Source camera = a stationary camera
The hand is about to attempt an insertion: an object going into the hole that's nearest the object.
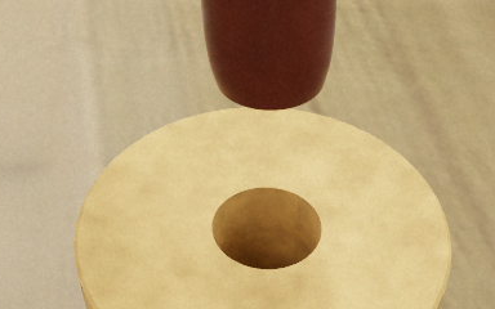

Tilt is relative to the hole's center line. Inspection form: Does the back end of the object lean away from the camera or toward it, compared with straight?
The back end leans 5° away from the camera.
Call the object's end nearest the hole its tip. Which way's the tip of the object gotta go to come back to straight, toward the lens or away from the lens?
Away
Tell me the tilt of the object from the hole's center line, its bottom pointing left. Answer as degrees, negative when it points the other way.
-3
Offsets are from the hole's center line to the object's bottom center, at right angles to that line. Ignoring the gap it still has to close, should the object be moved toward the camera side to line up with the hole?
No
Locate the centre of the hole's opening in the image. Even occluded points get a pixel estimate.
(267, 226)
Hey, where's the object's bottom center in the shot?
(270, 81)
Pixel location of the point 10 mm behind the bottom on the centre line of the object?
(269, 21)
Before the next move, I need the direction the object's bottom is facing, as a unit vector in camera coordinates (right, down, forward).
[-0.04, 0.70, 0.72]
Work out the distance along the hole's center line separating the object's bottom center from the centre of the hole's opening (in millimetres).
35.0 mm
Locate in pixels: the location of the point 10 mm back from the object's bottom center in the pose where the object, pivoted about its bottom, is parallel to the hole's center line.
(272, 24)
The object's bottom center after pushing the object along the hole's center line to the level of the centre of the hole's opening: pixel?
(264, 233)
